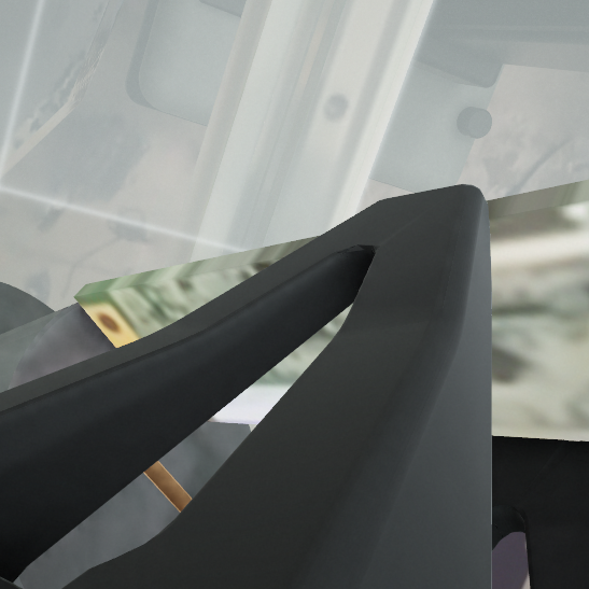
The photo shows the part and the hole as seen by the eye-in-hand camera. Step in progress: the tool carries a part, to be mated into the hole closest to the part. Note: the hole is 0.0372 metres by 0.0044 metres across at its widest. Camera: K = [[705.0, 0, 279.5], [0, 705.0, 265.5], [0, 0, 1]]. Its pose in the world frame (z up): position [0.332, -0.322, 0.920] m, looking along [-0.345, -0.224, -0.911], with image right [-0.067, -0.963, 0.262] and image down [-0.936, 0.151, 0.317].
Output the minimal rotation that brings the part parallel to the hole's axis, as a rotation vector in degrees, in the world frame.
[18, 9, 0]
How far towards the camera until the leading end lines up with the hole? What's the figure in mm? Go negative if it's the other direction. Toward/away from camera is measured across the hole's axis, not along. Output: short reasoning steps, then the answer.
Leading end at (132, 354), hole at (158, 474)
Gap along the axis ≈ 2.6 mm
Pushed straight in, it lands at (123, 358)
Its miss has a component of 4.8 px nearer to the camera
Scale that way ≈ 3.2 px/mm
Offset = 4.8 / 3.2 = 1.5 mm
Answer: -1.5
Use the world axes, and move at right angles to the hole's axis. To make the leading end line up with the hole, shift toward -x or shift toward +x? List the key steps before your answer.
Move toward the bottom of the picture ≈ 25.3 mm, along [-0.86, -0.10, 0.51]
Move further from the camera ≈ 1.5 mm, along [-0.33, -0.65, -0.68]
x: 25.3 × -0.86 + 1.5 × -0.33 = -22.3 mm
Answer: -x
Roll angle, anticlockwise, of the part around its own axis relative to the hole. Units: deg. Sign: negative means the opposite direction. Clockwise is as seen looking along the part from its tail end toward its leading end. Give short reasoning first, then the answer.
Across its leading end, its midline runs from (77, 290) to (181, 413)
Matched to the hole, that would run from (77, 290) to (181, 413)
So it's rolled about 0°
Answer: 0
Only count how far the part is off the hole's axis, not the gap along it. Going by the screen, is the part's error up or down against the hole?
The error is up on the screen.
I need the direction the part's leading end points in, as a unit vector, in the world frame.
[-0.30, 0.55, -0.78]
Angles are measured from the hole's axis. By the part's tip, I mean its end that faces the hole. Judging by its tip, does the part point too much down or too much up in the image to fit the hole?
up
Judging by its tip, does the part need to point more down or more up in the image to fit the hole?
down
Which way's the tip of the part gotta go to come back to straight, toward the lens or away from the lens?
Toward
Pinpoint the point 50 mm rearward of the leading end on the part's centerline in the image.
(309, 345)
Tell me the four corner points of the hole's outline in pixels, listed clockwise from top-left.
(108, 406), (210, 520), (204, 537), (99, 422)
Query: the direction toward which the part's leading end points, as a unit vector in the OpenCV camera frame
[-0.71, 0.12, 0.69]
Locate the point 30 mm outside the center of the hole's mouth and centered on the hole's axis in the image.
(279, 445)
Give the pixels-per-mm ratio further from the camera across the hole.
3.2
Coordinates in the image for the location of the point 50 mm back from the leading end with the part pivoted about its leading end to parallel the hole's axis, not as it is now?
(341, 281)
